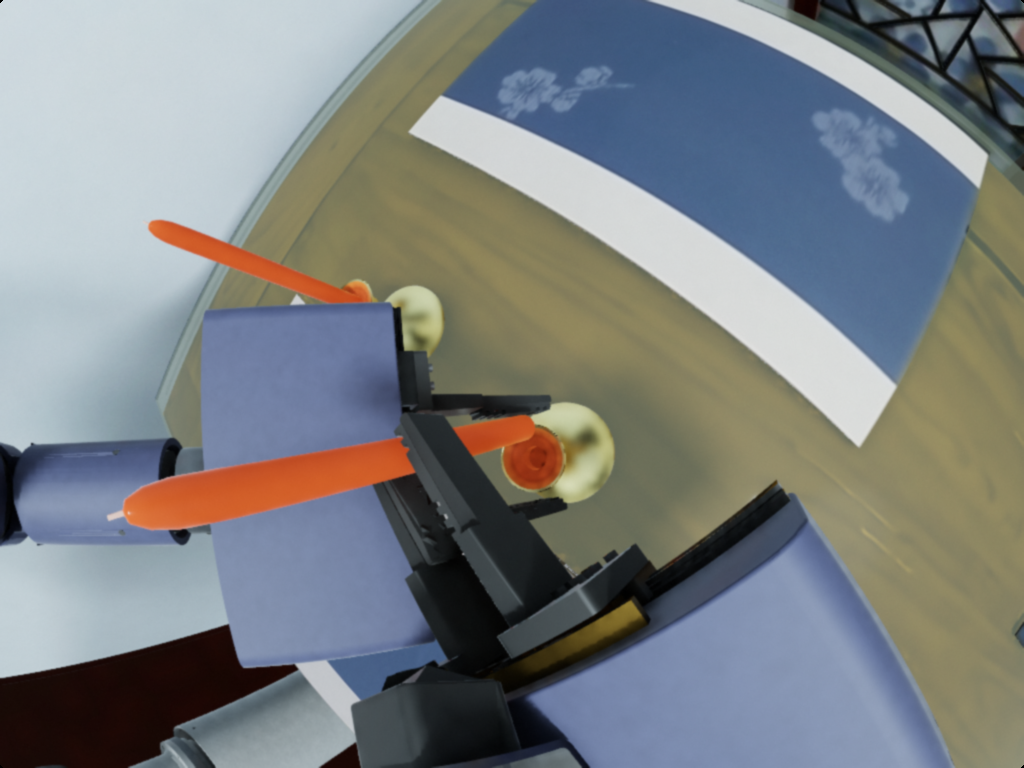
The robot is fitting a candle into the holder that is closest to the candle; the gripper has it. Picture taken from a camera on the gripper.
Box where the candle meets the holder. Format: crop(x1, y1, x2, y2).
crop(440, 340, 630, 530)
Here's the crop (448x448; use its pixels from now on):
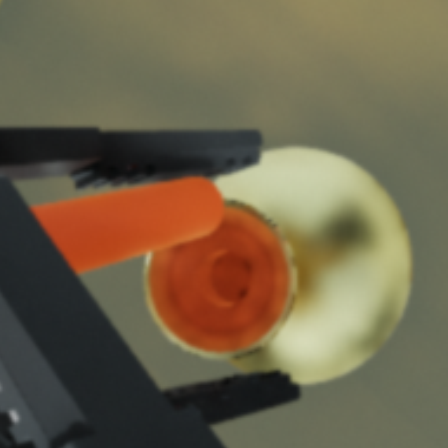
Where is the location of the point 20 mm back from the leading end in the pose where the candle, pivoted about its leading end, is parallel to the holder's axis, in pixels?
(161, 204)
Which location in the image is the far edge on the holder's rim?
(151, 283)
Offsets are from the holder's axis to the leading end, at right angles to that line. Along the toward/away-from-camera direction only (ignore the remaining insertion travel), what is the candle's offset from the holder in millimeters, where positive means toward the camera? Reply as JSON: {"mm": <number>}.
{"mm": 5.3}
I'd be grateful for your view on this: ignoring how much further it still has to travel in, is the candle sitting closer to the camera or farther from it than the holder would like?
closer
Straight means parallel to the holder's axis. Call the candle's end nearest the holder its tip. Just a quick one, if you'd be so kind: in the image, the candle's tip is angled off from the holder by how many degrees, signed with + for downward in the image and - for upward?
-6°
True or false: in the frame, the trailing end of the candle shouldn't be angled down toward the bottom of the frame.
True
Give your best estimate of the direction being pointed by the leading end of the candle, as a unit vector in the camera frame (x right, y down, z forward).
[0.45, -0.02, 0.89]
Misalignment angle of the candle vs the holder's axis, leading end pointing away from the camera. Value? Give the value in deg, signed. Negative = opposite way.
-7
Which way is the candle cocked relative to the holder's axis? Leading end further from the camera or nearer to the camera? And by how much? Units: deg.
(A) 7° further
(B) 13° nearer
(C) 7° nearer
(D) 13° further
C
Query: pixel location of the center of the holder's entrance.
(217, 279)
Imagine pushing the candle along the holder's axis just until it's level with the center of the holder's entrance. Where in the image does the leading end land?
(236, 207)
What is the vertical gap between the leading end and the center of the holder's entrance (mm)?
24.6
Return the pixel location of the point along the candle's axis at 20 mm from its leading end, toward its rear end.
(150, 217)
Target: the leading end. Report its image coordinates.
(198, 206)
